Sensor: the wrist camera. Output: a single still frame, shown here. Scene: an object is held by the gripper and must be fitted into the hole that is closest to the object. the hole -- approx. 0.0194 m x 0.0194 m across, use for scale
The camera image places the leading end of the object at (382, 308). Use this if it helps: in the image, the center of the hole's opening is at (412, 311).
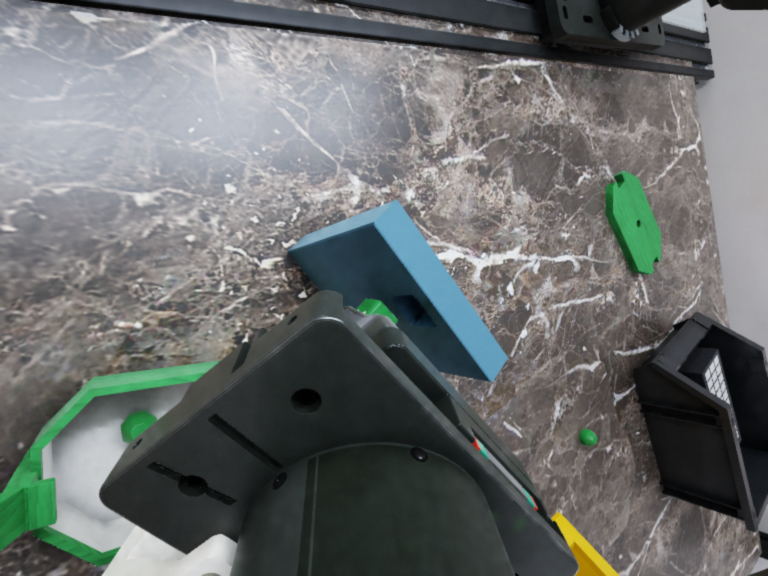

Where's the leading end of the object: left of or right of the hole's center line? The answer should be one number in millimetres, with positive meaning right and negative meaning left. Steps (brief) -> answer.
Leading end at (382, 308), hole at (412, 311)
Gap along the axis ≈ 7.3 mm
Pushed straight in, it lands at (392, 297)
Its miss has a component of 24.5 px left
Scale that way ≈ 2.2 px/mm
Offset = 24.5 / 2.2 = 11.1 mm
Final answer: -11.1
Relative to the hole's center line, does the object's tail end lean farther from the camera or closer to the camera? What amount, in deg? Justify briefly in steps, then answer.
If it were straight, the object would be seen about 67° from end-on
It's seen about 75° from end-on
Its tail end leans 75 - 67 = 8° farther from the camera, so its leading end points closer to the camera
Final answer: 8° farther
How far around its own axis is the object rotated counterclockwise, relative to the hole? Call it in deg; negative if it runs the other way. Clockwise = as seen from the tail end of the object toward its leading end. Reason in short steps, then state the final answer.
Across its leading end, its midline runs from (373, 297) to (392, 318)
Matched to the hole, that would run from (373, 297) to (392, 319)
So it's rolled about 1° clockwise
Final answer: -1
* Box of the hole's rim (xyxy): [388, 294, 438, 327]
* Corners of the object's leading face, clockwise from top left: (366, 296), (380, 299), (399, 320), (384, 317)
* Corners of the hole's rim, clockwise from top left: (388, 296), (413, 294), (438, 327), (411, 325)
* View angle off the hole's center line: 64°
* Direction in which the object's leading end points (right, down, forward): [0.63, -0.71, 0.30]
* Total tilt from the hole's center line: 8°
